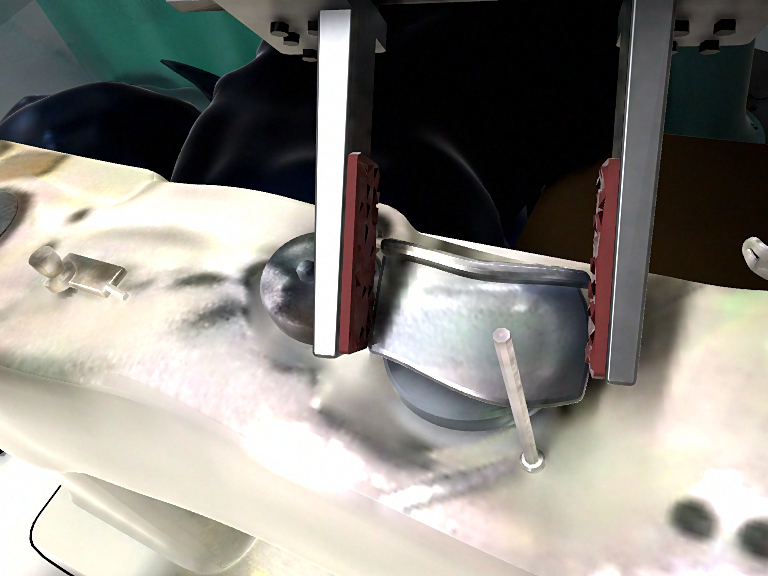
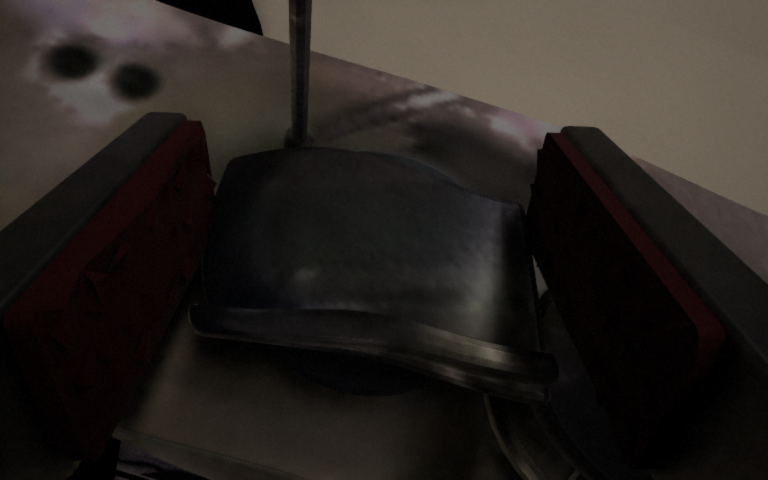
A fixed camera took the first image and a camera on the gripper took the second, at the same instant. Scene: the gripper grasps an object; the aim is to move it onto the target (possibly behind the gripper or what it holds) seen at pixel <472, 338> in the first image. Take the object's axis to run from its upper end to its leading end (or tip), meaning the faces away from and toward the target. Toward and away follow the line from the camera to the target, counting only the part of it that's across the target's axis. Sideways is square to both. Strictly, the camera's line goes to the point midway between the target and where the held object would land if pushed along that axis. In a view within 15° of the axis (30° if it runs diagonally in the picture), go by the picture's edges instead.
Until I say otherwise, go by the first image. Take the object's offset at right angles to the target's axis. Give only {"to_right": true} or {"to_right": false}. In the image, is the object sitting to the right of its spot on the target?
{"to_right": true}

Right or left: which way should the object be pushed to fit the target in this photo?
It should be pushed to the left.

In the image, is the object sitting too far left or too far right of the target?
Right

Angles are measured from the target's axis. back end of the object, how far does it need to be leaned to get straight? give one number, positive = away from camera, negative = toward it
+11°

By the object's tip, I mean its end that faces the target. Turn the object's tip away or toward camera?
toward

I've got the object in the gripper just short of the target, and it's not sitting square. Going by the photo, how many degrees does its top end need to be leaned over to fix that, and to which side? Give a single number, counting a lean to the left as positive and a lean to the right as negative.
3°

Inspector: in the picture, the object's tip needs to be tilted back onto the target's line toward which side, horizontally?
Right
